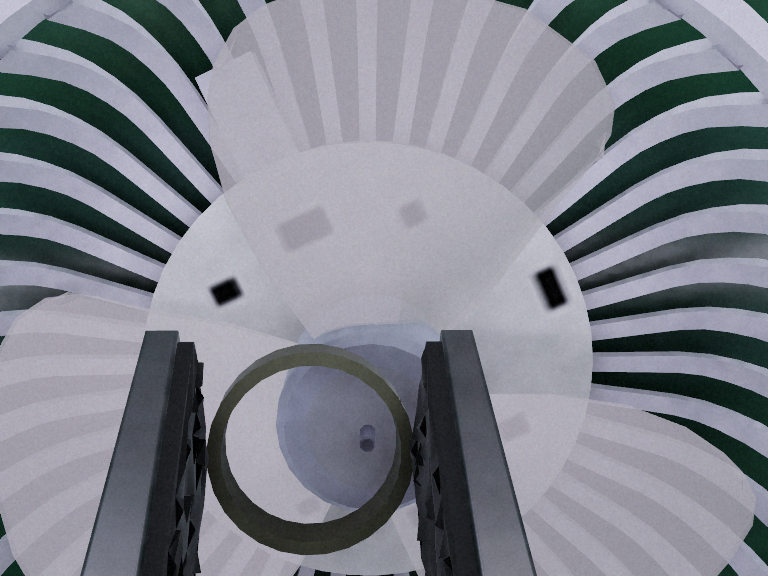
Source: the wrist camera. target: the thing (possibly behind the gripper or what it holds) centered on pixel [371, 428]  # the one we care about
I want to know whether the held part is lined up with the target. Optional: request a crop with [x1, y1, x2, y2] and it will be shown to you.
[120, 136, 560, 576]
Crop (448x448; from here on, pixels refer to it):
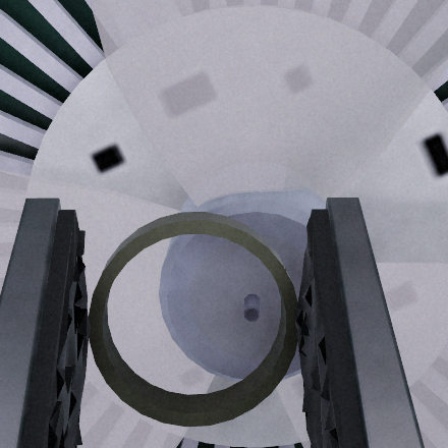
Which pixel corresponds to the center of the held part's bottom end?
(194, 310)
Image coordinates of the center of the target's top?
(256, 297)
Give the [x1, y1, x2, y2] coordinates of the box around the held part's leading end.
[93, 211, 294, 407]
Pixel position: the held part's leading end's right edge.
(294, 317)
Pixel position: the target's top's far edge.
(247, 385)
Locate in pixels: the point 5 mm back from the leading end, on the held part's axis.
(195, 319)
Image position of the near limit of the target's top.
(264, 206)
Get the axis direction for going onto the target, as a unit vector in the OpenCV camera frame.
[-0.01, -0.20, 0.98]
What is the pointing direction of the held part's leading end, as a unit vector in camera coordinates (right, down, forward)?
[-0.08, -0.09, 0.99]
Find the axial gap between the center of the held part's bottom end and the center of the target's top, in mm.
10.9
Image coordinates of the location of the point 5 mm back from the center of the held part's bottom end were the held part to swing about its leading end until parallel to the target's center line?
(192, 323)
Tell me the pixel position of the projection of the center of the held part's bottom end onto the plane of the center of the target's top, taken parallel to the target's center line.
(199, 284)
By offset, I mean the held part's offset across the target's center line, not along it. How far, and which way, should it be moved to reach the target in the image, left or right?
8.9 mm right
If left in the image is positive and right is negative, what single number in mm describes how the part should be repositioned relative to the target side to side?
-8.9 mm
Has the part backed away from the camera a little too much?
No
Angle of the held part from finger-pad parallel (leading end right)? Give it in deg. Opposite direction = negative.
0
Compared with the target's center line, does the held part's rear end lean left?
no
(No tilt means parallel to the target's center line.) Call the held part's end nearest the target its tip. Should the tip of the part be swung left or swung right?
It should be swung right.
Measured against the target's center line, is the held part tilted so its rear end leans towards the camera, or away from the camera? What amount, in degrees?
6 degrees towards
